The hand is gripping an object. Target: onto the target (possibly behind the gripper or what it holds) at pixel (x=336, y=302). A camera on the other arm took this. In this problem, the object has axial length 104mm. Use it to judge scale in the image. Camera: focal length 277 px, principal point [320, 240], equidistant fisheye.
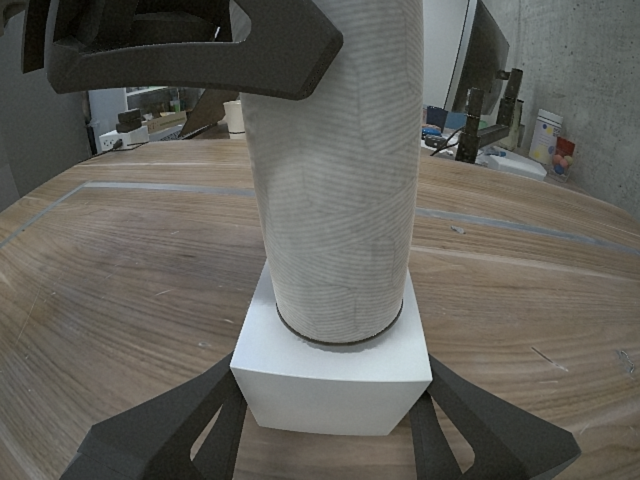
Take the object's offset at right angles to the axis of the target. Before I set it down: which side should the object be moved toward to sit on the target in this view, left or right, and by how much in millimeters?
Left, 1.0 millimeters
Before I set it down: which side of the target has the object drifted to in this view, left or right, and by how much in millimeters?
Right, 1.0 millimeters
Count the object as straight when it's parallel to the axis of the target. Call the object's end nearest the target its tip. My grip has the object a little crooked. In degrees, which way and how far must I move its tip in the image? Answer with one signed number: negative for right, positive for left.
6°
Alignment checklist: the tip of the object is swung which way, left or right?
right
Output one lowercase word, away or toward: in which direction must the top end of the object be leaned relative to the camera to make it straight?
toward
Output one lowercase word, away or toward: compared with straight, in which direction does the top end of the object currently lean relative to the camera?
away
